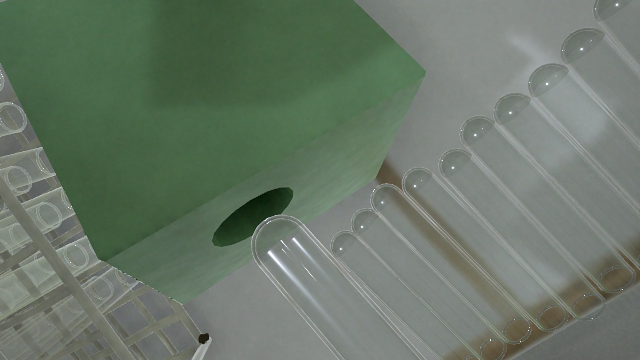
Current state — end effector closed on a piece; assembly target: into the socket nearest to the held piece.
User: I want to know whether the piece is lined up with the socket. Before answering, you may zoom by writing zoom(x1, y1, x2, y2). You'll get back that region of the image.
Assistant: zoom(110, 90, 380, 360)
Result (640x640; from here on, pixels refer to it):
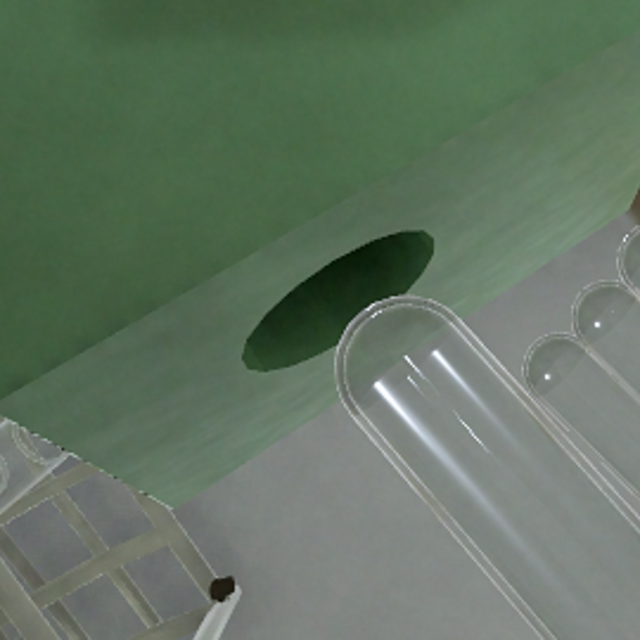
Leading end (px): (360, 314)
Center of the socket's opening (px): (343, 302)
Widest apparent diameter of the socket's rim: 226 px
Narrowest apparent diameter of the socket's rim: 73 px
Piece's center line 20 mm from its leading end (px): (529, 506)
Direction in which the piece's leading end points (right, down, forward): [-0.68, -0.72, 0.18]
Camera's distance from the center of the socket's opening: 7.1 cm
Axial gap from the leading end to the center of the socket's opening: 0.8 mm
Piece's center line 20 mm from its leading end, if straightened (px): (506, 526)
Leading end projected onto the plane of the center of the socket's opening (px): (355, 306)

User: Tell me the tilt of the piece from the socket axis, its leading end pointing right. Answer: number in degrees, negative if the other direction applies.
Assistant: -6.6

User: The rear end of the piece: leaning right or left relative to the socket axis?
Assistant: Right

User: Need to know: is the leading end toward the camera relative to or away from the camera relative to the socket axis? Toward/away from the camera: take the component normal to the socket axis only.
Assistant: Away

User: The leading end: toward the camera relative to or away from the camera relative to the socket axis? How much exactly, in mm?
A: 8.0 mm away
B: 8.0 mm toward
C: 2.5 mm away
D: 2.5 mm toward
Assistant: C

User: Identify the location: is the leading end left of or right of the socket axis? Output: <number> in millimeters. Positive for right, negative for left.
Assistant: 0.6

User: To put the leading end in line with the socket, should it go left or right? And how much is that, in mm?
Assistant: 0.6 mm left

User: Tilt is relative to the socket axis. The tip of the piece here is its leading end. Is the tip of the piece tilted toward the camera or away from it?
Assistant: toward

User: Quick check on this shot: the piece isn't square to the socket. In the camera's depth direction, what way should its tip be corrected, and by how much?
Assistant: Away from the camera, 6.5°
